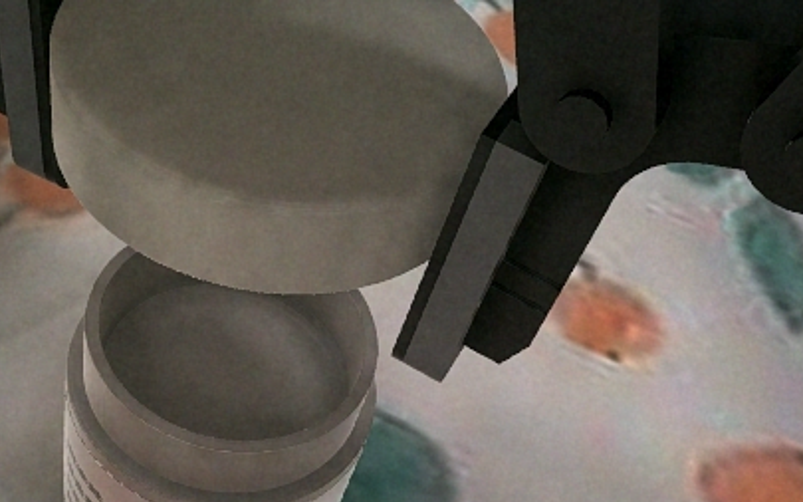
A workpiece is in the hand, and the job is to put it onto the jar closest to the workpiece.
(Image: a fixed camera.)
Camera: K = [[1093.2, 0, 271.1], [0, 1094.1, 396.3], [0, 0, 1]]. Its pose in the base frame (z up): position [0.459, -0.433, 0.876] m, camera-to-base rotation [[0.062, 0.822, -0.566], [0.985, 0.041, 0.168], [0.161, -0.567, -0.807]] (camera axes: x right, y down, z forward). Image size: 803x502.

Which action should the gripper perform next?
Swing the workpiece's upper end 2 degrees right and 2 degrees to the near side, pivoting on its leading end. Then guide it straight on.
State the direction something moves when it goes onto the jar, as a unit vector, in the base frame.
[0.00, 0.00, -1.00]
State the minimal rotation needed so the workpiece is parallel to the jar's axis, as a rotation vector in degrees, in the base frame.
[-2, 3, 0]
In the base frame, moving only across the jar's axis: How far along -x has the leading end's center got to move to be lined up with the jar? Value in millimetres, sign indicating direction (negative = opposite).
-1
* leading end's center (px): (270, 137)
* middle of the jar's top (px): (234, 326)
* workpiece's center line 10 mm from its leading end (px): (281, 66)
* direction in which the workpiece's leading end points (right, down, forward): [-0.13, 0.61, 0.78]
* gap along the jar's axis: 35 mm
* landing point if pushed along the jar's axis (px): (231, 323)
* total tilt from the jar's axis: 3 degrees
